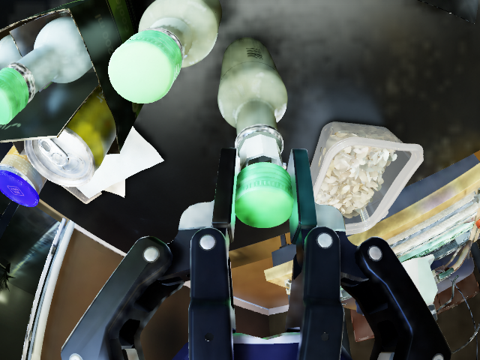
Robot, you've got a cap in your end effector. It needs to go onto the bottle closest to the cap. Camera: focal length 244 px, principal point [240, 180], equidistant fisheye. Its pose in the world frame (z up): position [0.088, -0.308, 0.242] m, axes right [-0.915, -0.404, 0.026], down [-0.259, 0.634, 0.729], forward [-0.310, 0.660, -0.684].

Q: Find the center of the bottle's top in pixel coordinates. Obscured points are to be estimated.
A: [262, 169]
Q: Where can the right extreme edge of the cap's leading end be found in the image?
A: [291, 180]
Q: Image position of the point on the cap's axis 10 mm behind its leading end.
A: [263, 198]
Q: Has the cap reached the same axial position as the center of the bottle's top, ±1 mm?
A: No
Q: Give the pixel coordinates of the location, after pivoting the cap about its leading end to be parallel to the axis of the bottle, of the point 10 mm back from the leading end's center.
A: [265, 199]
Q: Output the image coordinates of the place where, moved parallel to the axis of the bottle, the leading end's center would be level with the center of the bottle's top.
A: [262, 172]
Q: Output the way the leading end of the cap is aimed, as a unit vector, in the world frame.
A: [-0.11, 0.07, -0.99]
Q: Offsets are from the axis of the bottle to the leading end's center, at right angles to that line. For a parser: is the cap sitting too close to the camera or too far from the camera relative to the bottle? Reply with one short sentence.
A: It is too far from the camera.
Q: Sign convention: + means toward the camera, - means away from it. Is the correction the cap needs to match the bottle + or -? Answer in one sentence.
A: The correction is +.
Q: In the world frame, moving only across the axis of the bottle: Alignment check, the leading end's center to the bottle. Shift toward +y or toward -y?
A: -y
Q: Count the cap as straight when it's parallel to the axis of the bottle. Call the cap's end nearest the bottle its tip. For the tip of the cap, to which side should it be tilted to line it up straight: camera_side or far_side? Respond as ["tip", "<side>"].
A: ["tip", "camera_side"]
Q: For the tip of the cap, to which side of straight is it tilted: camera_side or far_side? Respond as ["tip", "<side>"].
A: ["tip", "far_side"]
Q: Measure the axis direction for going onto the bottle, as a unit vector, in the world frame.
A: [0.00, 0.00, -1.00]
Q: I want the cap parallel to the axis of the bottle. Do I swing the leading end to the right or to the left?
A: Left
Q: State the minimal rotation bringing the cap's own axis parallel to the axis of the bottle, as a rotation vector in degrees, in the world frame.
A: [-4, -6, 0]
